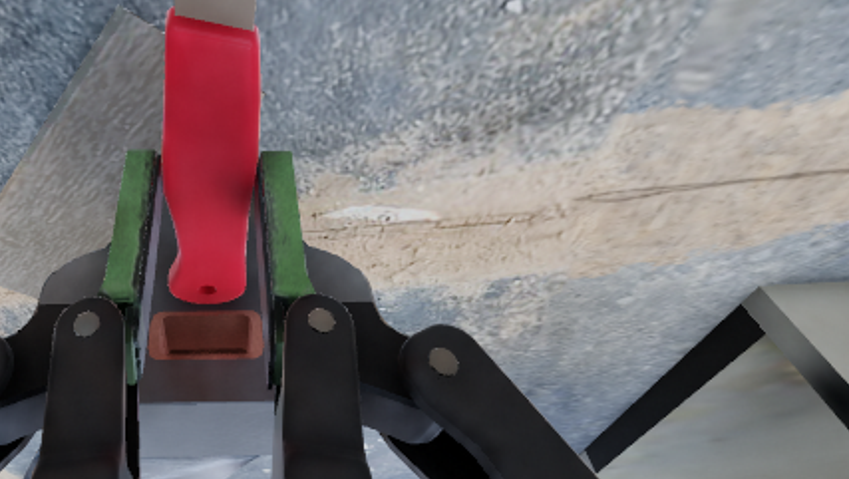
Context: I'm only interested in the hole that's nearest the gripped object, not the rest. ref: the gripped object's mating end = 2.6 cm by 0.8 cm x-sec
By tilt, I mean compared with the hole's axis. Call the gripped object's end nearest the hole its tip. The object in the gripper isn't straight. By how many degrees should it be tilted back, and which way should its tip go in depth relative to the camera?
9°, tip toward the camera
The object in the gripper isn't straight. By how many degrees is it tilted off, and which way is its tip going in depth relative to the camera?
9°, tip away from the camera
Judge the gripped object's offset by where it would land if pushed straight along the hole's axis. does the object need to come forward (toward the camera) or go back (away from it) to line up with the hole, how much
forward, 12.9 mm
